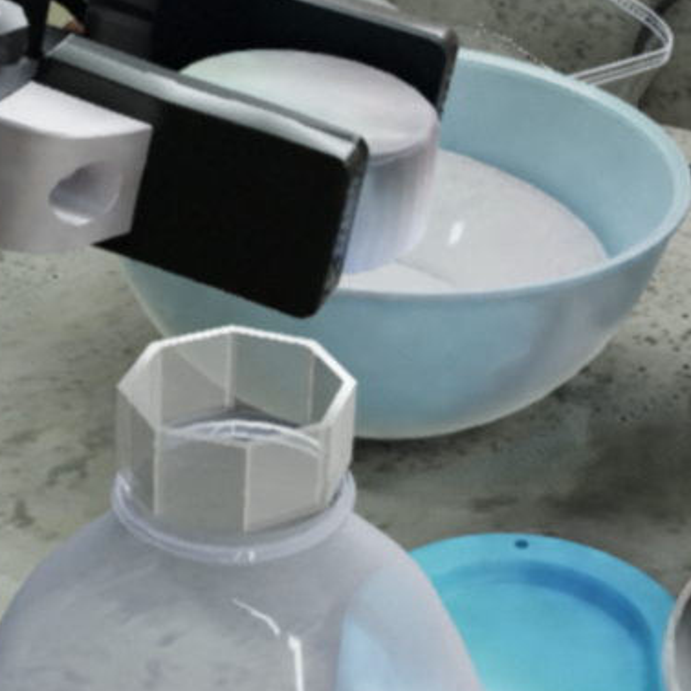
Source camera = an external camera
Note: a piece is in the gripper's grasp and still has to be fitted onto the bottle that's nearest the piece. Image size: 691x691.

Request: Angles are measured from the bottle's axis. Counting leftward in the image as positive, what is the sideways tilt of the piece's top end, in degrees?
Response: -3°

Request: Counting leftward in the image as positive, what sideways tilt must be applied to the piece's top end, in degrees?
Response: 3°

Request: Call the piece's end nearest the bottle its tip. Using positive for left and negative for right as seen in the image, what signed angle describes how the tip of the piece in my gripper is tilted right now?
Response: 3°

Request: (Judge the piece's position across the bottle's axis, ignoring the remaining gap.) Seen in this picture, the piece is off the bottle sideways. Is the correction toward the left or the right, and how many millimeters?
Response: Toward the left, 5.4 mm

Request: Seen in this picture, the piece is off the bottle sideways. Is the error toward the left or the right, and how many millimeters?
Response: Toward the right, 5.4 mm

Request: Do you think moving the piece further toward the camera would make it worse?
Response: No

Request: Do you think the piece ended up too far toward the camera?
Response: No

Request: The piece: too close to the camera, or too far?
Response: Too far
